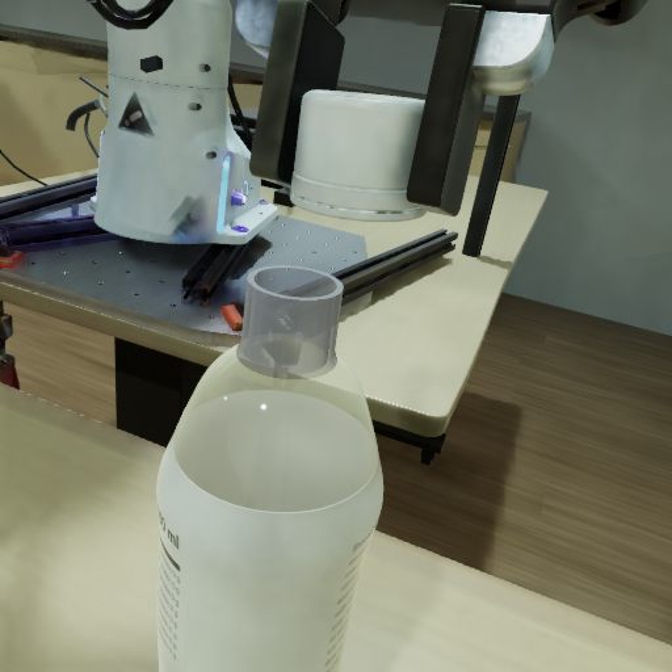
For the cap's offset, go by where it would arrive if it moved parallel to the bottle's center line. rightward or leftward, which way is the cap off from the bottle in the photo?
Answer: rightward
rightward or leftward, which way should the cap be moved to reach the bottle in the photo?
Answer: leftward
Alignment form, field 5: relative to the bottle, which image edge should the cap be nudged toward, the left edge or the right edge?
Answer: Left edge
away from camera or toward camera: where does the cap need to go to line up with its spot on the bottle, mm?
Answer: away from camera, 6 mm
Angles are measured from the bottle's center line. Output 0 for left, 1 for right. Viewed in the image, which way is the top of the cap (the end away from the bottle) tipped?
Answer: 0
